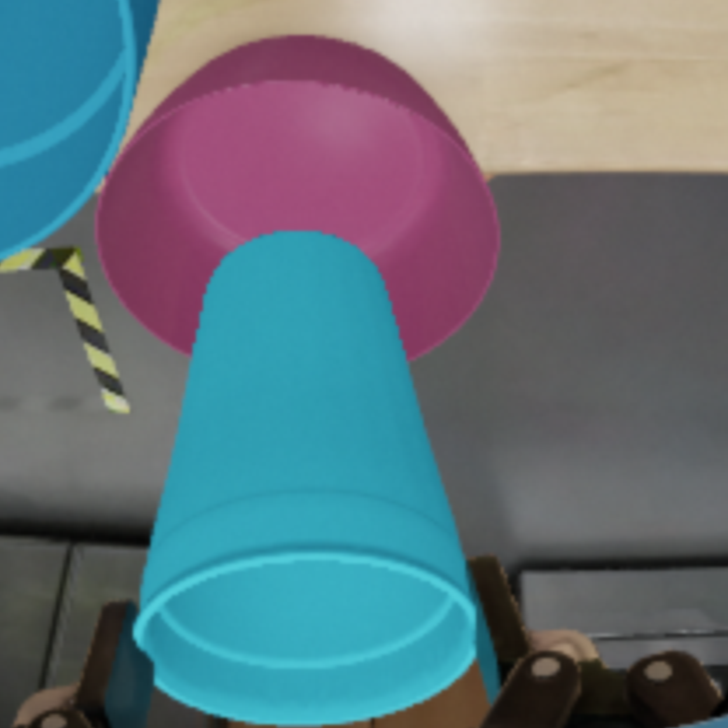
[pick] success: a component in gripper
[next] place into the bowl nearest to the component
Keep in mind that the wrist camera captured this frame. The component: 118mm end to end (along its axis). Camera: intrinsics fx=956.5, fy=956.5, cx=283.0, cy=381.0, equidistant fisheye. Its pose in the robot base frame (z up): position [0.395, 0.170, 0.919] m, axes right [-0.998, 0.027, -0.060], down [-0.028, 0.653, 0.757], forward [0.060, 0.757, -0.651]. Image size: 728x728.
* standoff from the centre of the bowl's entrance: 8 mm
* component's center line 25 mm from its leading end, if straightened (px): x=291, y=361

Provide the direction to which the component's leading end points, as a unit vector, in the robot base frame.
[0.07, 0.08, -0.99]
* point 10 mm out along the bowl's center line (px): x=293, y=275

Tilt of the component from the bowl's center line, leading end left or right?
left

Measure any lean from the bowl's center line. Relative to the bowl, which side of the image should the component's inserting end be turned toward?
Right

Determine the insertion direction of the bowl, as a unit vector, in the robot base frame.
[0.00, 0.00, -1.00]

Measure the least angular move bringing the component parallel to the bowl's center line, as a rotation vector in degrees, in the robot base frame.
[-4, 4, 0]
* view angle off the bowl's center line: 42°
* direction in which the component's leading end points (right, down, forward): [-0.01, -0.70, 0.71]

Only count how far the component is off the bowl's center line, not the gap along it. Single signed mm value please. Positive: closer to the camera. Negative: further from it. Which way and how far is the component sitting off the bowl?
-11

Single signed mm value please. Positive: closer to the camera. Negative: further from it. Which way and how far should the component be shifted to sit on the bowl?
11
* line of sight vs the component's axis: 40°
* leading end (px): x=296, y=299
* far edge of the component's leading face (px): x=291, y=363
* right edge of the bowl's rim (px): x=492, y=268
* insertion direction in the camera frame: [0.06, -0.76, 0.65]

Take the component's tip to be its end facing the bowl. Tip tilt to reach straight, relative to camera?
5° toward the camera.
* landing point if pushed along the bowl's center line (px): x=297, y=280
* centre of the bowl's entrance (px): x=295, y=252
